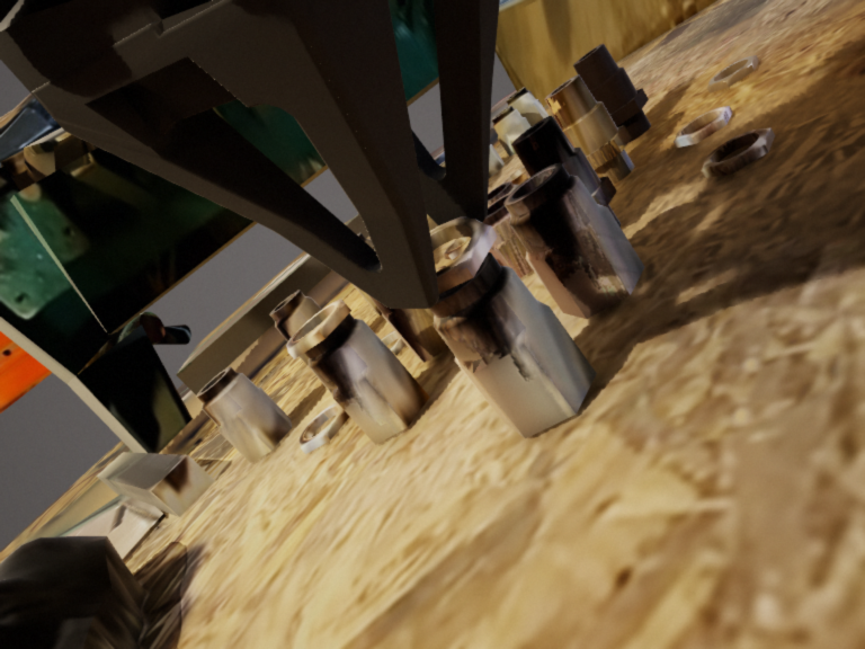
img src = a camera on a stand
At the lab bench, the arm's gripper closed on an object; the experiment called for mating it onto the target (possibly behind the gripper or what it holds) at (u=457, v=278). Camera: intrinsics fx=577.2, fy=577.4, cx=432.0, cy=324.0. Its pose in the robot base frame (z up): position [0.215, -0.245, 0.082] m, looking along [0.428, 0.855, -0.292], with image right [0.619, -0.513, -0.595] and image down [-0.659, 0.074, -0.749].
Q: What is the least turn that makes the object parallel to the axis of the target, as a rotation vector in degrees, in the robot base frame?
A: [-14, 5, 0]
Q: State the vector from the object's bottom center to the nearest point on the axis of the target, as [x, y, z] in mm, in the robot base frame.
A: [0.2, 0.3, 0.0]
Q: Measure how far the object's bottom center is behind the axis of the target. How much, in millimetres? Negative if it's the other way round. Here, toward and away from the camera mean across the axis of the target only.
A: -0.4
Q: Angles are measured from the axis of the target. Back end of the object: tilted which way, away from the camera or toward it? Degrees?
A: Toward the camera, 14°
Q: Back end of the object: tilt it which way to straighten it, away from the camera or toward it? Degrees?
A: Away from the camera, 14°
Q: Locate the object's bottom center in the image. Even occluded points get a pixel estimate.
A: (445, 262)
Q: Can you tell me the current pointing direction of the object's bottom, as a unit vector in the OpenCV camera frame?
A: [0.51, 0.68, 0.52]
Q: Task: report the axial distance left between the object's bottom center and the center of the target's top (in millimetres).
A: 5.3
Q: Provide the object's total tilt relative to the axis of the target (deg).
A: 15
